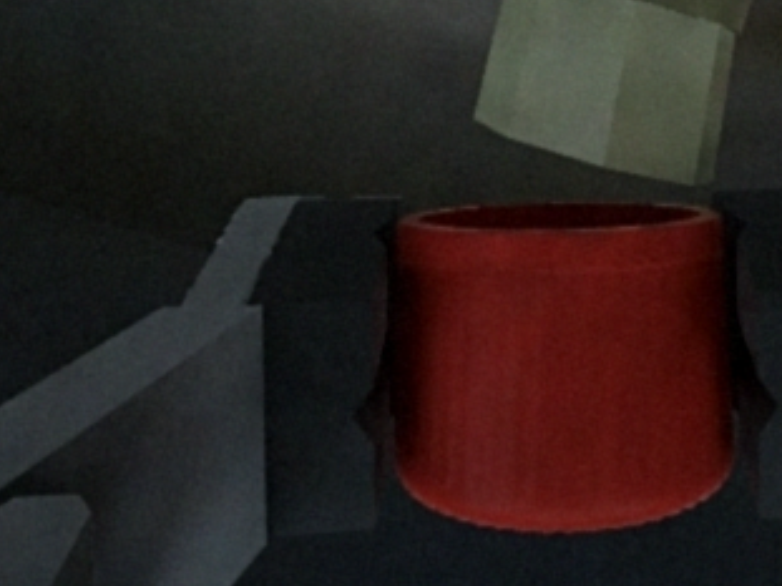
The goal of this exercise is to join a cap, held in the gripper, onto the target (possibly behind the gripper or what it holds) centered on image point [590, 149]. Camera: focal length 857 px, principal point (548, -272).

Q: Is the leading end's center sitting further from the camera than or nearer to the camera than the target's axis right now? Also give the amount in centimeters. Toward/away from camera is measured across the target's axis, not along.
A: Unclear from this view: probably between 1.10 cm nearer and 0.10 cm further. I'd look again from closer, or from another side.
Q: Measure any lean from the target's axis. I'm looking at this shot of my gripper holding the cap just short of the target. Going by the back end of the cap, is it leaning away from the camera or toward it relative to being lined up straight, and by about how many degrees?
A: Toward the camera, 4°
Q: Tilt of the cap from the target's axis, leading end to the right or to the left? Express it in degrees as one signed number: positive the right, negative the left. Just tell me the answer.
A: -15
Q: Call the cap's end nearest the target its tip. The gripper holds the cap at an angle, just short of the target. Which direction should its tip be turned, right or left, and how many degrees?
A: Right, 15 degrees
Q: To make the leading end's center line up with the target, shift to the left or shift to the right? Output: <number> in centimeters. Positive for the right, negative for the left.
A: +0.17
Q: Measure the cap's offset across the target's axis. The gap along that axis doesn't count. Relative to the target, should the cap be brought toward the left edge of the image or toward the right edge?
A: It should be brought toward the right edge.
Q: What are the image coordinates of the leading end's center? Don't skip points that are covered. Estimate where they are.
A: (559, 214)
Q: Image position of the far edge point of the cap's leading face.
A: (565, 201)
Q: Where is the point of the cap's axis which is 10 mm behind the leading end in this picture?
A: (561, 341)
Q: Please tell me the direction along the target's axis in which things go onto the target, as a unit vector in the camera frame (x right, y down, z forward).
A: [0.24, -0.91, 0.34]
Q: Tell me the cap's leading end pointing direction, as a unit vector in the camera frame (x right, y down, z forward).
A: [-0.02, -0.91, 0.42]
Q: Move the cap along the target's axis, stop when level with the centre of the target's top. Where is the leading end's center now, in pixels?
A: (572, 151)
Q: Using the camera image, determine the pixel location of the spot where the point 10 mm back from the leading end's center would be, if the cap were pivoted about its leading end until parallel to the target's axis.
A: (533, 335)
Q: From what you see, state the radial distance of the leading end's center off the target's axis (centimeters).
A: 0.69
